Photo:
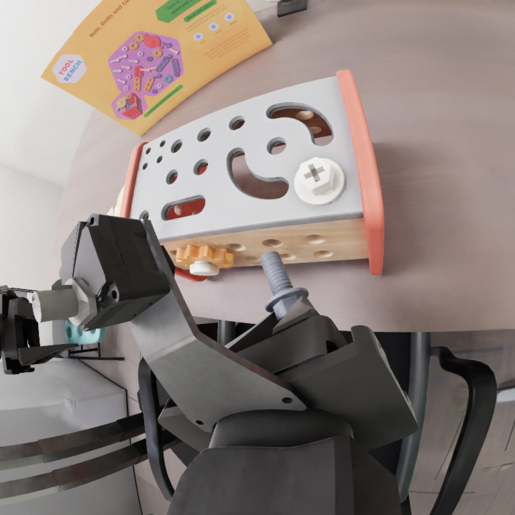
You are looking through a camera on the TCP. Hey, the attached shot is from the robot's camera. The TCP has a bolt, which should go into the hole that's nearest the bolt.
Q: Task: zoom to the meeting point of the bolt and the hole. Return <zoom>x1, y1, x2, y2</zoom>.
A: <zoom>200, 200, 310, 310</zoom>
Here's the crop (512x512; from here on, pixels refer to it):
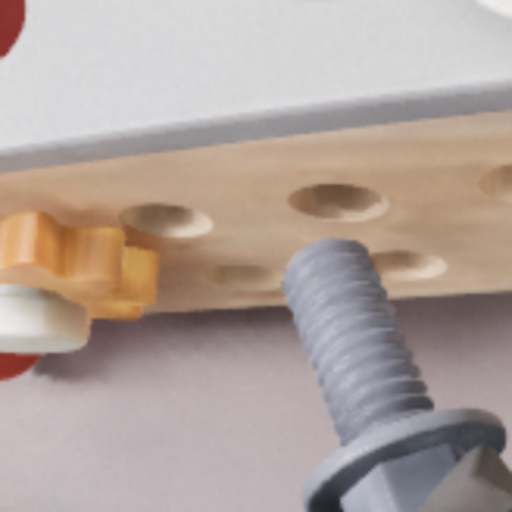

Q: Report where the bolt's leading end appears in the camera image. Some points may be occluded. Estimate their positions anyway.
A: [323, 258]

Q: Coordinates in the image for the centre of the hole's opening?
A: [338, 203]

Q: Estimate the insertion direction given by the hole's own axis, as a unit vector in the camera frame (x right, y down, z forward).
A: [0.08, -0.95, 0.32]

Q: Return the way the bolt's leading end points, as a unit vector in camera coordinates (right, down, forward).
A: [-0.29, -0.80, 0.53]

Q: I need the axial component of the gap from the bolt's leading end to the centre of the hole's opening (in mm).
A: 11.7 mm

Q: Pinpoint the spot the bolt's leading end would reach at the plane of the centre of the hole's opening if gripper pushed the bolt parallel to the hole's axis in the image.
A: [328, 194]

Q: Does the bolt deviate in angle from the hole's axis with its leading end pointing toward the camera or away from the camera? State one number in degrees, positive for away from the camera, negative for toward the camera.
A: 15

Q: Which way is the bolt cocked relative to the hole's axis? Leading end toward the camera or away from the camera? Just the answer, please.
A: Away

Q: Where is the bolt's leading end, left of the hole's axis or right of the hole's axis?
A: Left

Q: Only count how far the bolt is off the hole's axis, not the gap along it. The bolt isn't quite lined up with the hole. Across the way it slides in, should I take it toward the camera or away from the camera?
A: away

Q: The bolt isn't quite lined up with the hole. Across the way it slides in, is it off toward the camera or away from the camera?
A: toward

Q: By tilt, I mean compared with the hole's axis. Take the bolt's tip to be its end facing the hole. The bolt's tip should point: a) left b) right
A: b

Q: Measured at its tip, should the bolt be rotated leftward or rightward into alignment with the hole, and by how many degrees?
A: Rightward, 22°
